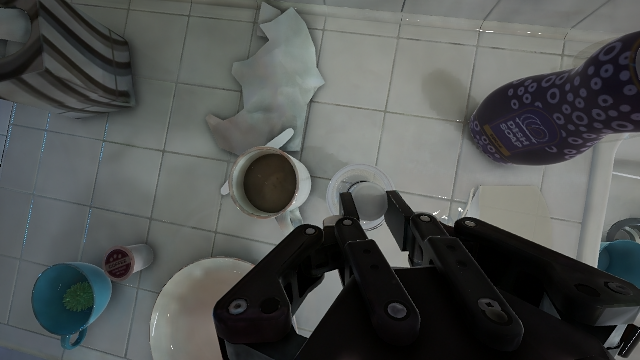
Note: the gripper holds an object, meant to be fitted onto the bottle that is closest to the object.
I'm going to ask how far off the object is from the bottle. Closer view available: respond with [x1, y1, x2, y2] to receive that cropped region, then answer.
[290, 160, 390, 260]
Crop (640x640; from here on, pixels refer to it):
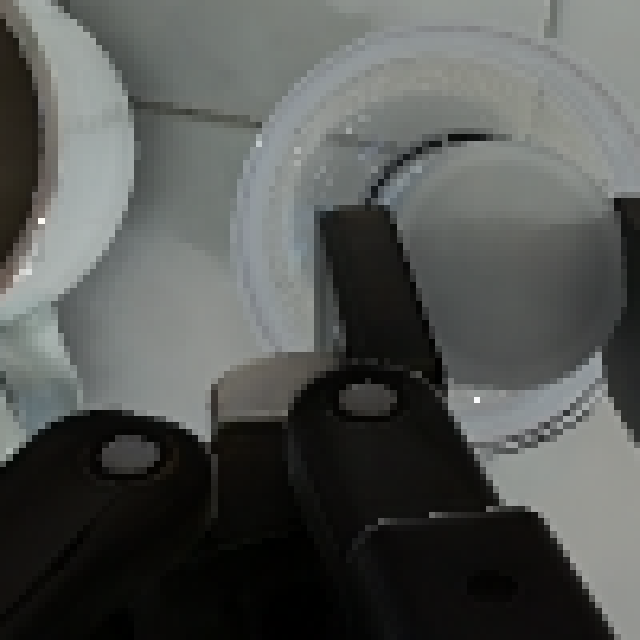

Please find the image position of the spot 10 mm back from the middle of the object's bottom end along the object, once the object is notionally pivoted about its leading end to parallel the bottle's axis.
[486, 274]

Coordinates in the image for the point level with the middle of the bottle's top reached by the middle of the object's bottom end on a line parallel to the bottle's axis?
[474, 265]

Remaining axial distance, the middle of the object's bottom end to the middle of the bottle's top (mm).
Can't tell exactly from nearly end-on: roughly 0 to 20 mm. A side view would settle it.

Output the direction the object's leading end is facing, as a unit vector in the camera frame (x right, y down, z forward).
[-0.03, 0.13, 0.99]

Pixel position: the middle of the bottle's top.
[470, 247]

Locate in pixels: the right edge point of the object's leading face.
[602, 271]

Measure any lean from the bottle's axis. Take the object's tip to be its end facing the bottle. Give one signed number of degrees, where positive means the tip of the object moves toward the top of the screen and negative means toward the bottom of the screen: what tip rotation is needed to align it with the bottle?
5

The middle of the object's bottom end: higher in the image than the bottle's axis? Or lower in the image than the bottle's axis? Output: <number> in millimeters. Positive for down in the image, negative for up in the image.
2.0

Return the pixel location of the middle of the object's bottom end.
[480, 270]

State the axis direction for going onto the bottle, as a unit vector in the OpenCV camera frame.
[0.11, 0.04, 0.99]
